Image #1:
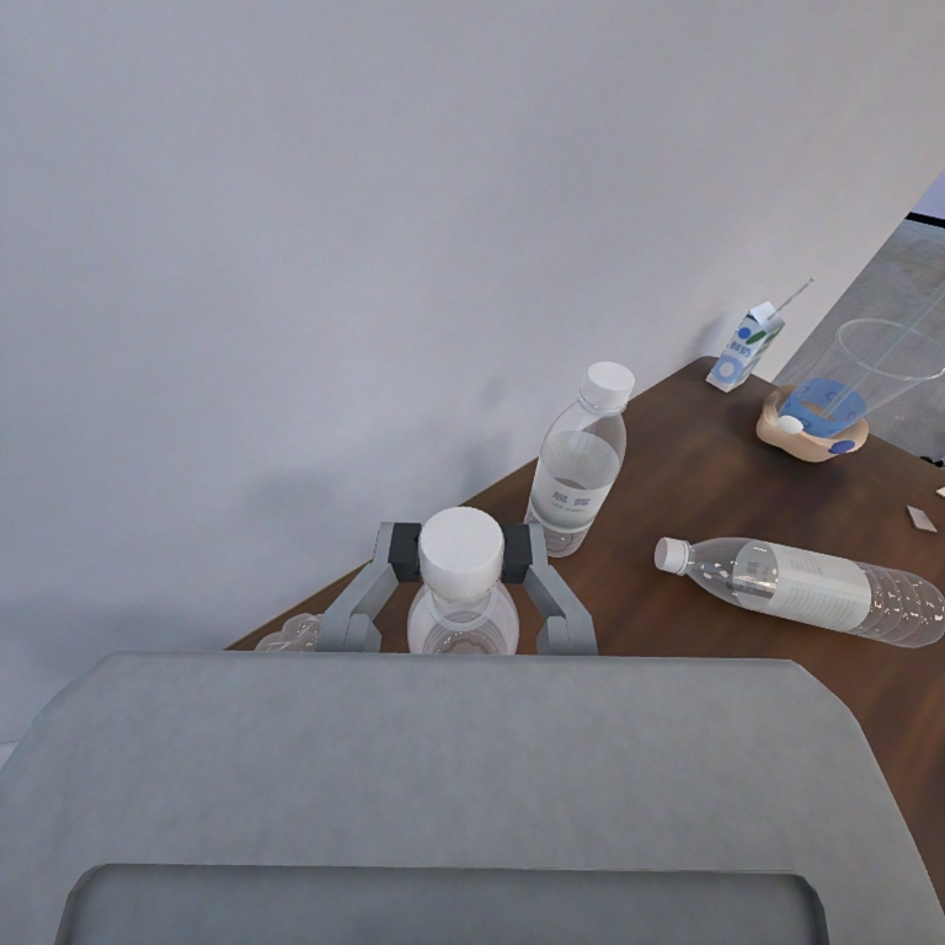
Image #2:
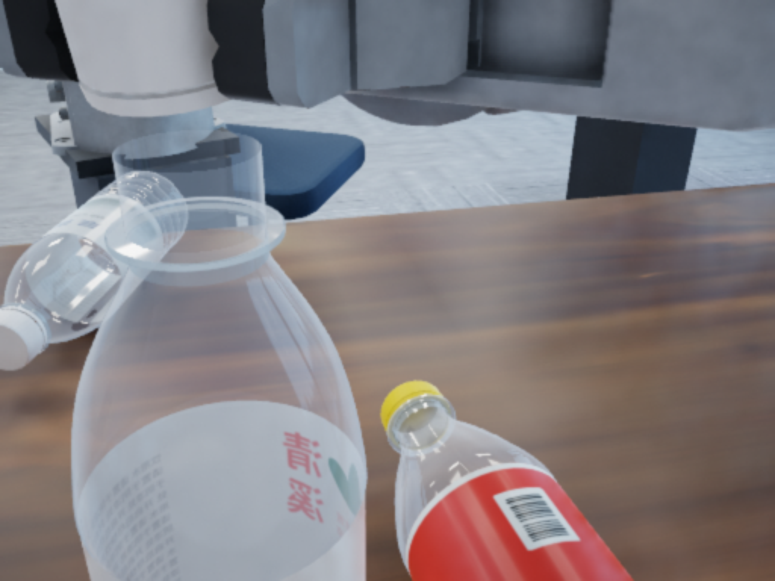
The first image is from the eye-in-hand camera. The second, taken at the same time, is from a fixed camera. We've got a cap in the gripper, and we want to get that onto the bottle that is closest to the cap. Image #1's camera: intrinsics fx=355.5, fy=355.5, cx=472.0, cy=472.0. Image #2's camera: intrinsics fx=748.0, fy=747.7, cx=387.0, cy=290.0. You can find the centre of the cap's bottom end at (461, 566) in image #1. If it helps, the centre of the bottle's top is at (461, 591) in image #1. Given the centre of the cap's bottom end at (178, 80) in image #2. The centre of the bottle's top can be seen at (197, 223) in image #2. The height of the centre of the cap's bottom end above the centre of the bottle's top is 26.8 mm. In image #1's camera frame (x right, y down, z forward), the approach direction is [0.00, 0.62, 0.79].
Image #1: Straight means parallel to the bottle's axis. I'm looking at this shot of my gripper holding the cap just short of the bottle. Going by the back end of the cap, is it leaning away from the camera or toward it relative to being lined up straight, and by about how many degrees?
Away from the camera, 10°

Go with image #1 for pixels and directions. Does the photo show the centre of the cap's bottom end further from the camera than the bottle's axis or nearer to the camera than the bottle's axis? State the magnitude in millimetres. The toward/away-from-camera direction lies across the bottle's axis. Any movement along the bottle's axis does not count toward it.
0 mm
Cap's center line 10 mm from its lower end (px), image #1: (461, 550)
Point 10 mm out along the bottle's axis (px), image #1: (460, 582)
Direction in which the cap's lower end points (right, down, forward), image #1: [-0.02, 0.75, 0.66]
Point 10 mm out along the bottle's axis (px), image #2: (191, 173)
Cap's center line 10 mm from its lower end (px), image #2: (163, 21)
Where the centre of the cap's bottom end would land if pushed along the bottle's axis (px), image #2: (194, 223)
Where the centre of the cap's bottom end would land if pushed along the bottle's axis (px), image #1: (462, 590)
